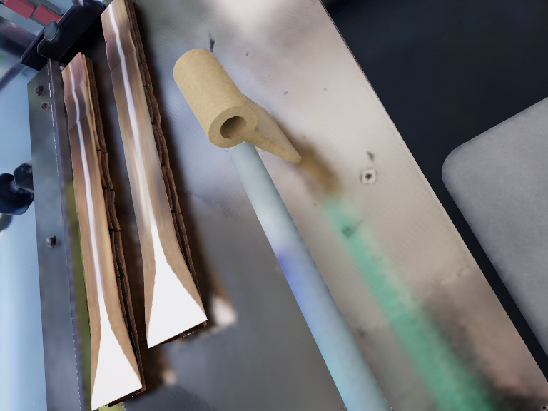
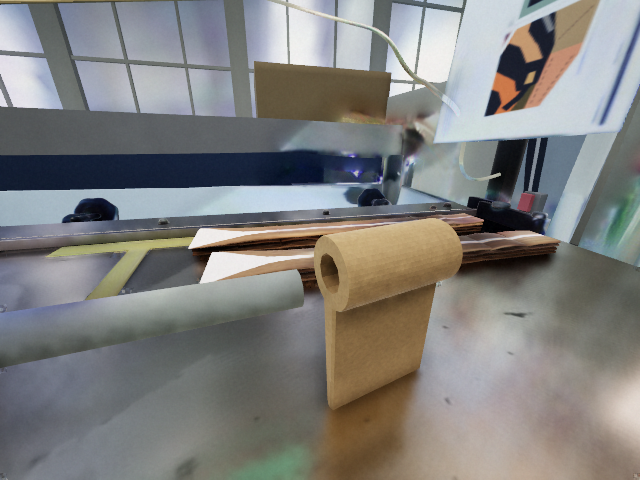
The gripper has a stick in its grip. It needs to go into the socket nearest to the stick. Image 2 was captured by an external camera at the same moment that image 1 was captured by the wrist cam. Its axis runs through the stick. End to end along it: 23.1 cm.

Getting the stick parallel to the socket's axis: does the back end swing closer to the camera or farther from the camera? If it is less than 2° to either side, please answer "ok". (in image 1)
ok
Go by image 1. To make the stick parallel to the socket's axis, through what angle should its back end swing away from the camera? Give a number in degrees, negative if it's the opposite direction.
0
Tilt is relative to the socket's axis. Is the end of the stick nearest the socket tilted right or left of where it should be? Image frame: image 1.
right
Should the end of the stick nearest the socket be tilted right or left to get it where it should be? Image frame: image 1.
left
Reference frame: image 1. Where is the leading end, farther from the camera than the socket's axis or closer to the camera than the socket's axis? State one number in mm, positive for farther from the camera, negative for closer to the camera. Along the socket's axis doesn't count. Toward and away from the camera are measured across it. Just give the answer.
7.3
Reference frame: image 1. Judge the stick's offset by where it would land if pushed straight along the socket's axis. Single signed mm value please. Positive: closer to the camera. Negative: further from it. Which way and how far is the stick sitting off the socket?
-7.3
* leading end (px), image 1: (242, 151)
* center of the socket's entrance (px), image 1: (233, 127)
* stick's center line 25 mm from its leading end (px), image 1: (262, 192)
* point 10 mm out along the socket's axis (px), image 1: (242, 141)
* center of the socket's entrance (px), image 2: (329, 273)
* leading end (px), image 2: (298, 288)
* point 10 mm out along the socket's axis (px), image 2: (300, 280)
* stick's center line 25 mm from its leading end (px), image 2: (219, 302)
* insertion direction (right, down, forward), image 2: [0.90, -0.15, 0.40]
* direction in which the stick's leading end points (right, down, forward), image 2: [0.94, -0.10, 0.34]
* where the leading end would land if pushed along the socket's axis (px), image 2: (322, 282)
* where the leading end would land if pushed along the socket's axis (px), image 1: (234, 139)
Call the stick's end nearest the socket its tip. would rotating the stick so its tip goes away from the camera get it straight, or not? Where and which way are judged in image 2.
yes
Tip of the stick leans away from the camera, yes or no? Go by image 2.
No
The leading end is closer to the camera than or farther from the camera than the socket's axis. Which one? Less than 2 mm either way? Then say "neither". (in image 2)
farther
